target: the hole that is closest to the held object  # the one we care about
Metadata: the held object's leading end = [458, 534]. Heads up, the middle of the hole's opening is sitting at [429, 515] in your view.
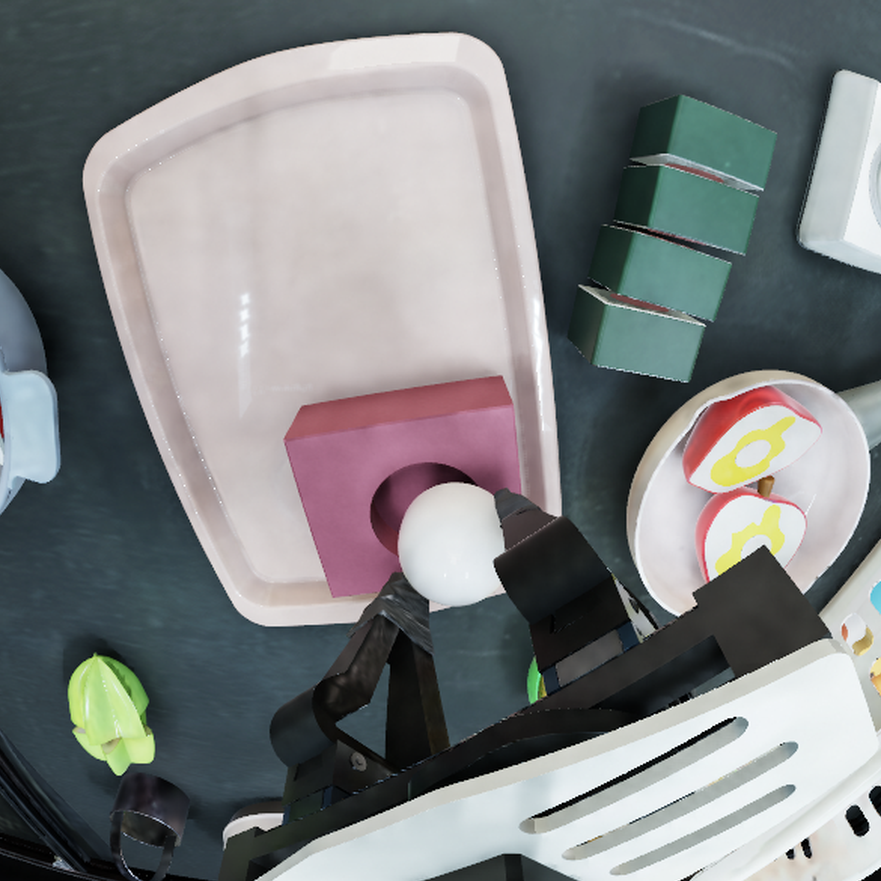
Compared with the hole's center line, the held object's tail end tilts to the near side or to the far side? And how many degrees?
8° to the near side
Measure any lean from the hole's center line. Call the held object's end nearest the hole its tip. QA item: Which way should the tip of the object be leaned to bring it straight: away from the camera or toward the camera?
The tip should be leaned 8° toward the camera.
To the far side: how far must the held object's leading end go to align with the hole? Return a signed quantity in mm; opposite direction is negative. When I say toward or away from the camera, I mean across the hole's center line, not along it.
-4.1
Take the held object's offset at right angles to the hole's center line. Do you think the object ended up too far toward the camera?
No
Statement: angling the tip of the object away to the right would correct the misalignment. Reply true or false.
false
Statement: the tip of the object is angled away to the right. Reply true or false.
true
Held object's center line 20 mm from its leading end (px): [453, 562]
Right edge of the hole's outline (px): [488, 512]
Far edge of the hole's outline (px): [432, 563]
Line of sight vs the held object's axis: 26°
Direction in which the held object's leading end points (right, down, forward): [0.02, -0.40, 0.92]
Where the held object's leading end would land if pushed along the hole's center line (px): [457, 524]
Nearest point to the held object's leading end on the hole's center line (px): [429, 525]
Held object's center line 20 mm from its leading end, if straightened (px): [461, 569]
